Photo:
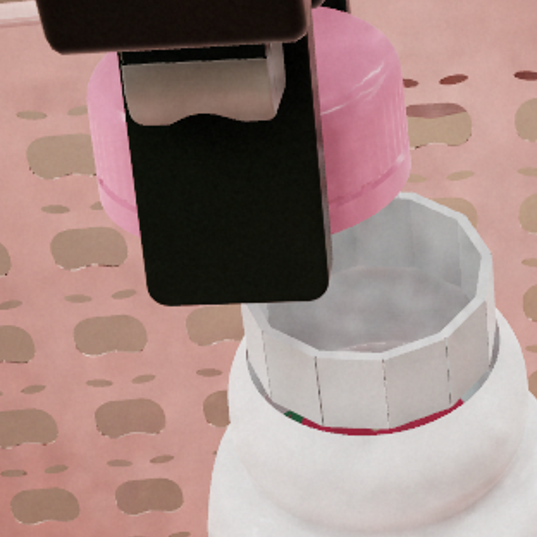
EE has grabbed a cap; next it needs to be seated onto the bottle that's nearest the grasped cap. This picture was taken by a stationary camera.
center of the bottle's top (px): (365, 271)
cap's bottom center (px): (255, 174)
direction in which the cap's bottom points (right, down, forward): [0.06, 0.87, 0.48]
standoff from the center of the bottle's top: 20.7 mm
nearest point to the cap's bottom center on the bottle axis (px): (353, 152)
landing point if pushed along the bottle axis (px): (272, 293)
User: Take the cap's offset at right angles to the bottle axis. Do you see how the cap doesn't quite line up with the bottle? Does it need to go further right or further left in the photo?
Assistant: It needs to go further right.
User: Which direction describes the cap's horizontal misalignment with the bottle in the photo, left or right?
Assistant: Left
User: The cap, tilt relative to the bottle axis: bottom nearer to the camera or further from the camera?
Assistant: nearer
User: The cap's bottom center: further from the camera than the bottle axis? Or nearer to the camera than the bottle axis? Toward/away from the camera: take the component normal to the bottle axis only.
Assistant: nearer
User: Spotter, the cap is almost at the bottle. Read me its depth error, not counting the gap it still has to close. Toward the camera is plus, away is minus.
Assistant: +2.2 mm
